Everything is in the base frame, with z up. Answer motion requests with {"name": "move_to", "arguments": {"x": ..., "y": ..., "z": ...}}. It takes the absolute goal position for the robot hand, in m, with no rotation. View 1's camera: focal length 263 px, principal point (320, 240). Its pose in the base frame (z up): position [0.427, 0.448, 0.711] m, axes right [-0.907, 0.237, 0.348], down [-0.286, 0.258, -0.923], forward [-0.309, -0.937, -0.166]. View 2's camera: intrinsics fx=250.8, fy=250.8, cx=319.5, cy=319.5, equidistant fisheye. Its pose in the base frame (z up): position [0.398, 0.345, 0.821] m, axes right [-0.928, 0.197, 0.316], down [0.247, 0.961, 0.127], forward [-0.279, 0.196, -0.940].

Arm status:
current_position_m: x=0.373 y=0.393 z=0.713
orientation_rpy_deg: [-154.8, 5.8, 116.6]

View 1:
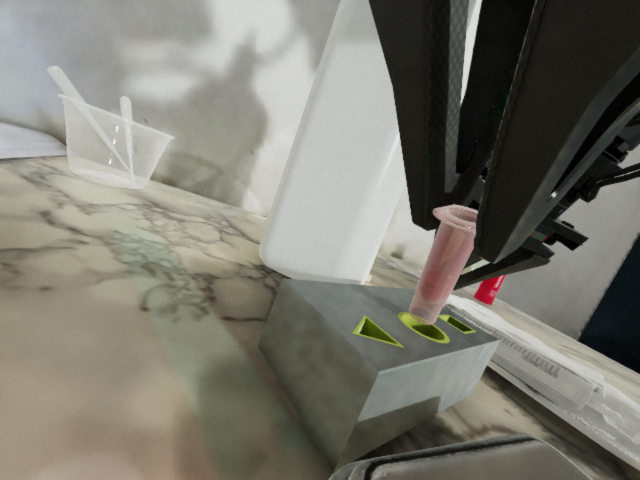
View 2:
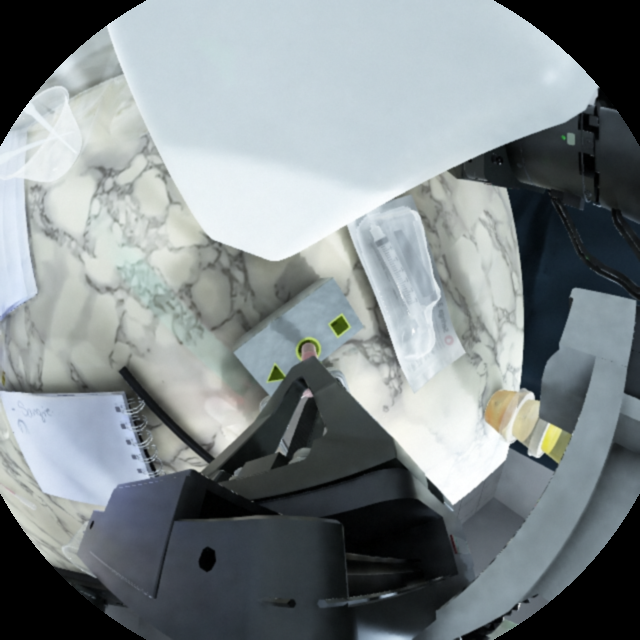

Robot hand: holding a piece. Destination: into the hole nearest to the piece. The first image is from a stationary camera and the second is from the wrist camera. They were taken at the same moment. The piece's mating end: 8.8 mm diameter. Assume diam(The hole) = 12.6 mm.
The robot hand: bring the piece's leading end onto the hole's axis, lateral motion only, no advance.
{"name": "move_to", "arguments": {"x": 0.373, "y": 0.395, "z": 0.713}}

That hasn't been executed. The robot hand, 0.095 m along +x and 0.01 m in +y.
{"name": "move_to", "arguments": {"x": 0.468, "y": 0.403, "z": 0.713}}
